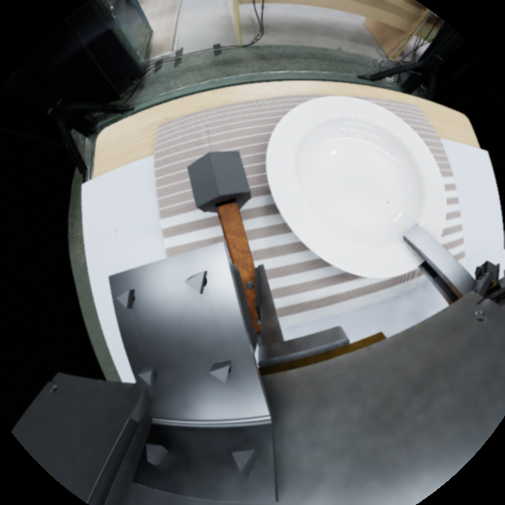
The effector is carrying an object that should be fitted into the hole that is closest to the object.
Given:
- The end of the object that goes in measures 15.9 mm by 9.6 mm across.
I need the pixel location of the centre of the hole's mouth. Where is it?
[225, 202]
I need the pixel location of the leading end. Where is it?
[226, 205]
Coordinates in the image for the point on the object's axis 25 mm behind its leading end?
[235, 237]
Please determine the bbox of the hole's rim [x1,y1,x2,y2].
[215, 198, 236, 206]
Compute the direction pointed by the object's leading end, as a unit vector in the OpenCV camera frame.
[-0.28, -0.96, -0.01]
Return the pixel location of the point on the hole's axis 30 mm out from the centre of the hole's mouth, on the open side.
[235, 240]
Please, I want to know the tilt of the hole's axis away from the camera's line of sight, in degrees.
77
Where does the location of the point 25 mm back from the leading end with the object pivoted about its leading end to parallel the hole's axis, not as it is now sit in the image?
[235, 237]
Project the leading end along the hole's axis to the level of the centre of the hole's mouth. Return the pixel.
[225, 201]
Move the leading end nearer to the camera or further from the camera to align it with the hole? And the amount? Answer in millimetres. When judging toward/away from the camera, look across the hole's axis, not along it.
Can't tell exactly from this view: probably between 6.0 mm nearer and 8.0 mm further. I'd look again from closer, or from another side.
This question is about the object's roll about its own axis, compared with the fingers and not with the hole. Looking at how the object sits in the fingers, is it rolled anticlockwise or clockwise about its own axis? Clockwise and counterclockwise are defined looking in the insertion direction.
clockwise
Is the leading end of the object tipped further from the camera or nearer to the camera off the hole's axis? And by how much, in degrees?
1 degree further
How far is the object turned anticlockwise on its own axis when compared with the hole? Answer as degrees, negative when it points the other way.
-8
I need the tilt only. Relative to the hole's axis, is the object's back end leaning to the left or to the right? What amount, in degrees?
1 degree right
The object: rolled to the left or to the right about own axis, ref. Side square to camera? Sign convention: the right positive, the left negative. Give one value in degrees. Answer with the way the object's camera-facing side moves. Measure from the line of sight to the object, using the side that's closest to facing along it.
3
